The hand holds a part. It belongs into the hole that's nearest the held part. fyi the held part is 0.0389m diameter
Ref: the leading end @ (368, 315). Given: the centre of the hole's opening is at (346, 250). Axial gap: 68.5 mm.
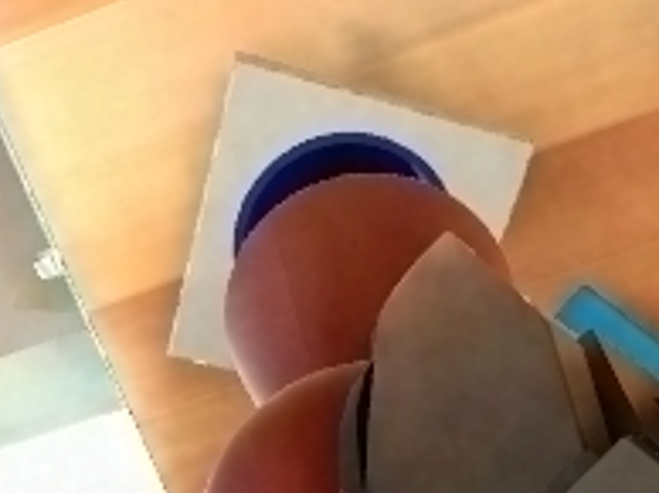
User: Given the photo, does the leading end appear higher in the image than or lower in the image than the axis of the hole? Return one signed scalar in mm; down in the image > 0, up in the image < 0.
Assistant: -6.7

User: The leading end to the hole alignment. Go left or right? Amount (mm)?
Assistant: Right, 3.8 mm

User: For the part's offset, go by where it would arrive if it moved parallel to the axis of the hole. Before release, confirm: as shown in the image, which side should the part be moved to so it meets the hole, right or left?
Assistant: Right

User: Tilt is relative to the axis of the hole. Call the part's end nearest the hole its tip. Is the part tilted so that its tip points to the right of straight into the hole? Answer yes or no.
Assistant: yes
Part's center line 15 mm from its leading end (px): (369, 360)
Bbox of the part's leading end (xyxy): [225, 170, 513, 442]
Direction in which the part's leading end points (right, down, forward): [0.06, -0.48, 0.88]
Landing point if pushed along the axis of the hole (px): (328, 216)
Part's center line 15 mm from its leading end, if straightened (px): (382, 351)
